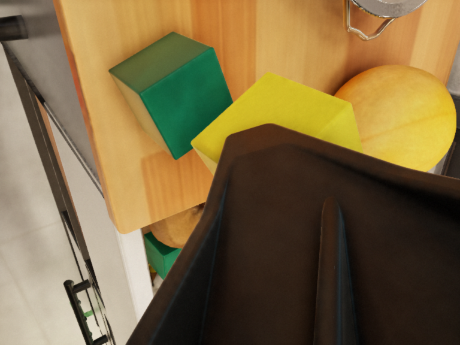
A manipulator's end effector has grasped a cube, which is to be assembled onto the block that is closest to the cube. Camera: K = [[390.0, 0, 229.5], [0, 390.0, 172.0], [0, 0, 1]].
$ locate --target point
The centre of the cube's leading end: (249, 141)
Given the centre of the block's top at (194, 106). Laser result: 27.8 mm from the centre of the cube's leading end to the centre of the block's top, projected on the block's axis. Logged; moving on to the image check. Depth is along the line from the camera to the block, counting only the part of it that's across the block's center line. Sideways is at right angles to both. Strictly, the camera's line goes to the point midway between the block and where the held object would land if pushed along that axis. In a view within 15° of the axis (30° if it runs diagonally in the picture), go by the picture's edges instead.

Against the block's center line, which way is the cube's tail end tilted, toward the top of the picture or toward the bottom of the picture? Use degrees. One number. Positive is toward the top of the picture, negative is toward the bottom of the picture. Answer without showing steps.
1.1

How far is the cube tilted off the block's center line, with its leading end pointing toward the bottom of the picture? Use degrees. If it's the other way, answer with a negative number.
1.1

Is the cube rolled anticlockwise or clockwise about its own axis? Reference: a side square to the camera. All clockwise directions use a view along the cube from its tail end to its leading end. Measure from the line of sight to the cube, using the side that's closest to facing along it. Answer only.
clockwise

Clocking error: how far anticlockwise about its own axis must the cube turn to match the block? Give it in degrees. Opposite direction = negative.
-8.7

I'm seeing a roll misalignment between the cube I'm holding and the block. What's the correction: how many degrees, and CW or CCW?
8.7° CW

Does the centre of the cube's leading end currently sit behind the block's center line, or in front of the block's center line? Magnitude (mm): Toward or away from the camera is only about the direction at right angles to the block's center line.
3.1 mm behind
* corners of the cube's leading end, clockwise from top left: (188, 141), (267, 69), (297, 140), (232, 203)
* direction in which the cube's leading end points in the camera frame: [-0.58, -0.43, 0.69]
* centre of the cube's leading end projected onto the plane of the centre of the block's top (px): (201, 110)
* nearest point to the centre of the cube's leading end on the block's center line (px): (242, 137)
